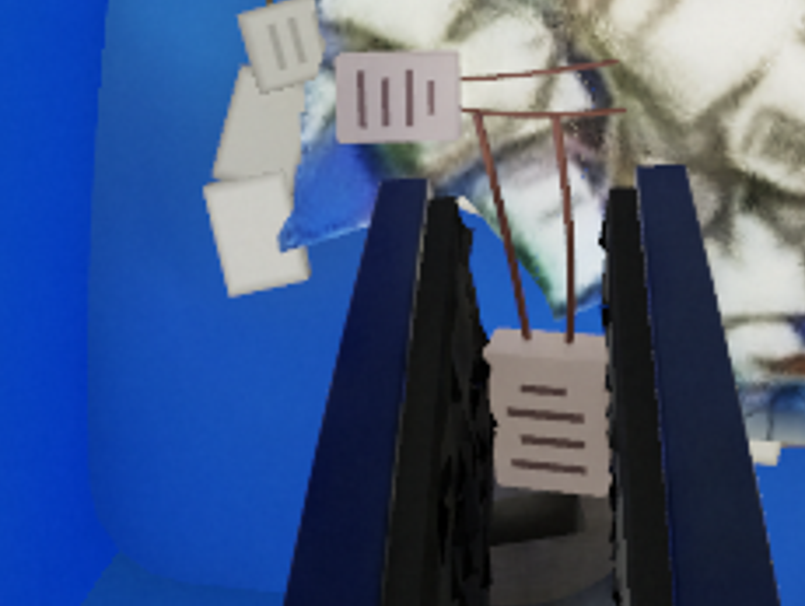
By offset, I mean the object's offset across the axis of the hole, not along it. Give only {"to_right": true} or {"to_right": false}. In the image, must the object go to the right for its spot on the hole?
{"to_right": false}

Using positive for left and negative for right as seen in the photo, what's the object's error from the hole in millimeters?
-4.3 mm

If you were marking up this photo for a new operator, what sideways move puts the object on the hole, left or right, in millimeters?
Left, 4.3 mm

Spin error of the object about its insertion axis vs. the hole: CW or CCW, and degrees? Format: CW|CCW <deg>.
CW 23

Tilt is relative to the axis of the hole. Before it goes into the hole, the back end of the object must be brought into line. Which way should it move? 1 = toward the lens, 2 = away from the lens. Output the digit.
2

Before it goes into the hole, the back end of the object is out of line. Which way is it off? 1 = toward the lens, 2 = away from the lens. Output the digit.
1

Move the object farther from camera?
No

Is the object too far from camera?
Yes

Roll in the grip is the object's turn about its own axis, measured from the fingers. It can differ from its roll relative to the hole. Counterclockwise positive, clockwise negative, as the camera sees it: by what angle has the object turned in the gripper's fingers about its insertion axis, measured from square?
-13°

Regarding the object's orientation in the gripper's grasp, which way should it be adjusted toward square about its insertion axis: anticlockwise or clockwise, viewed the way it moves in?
Anticlockwise
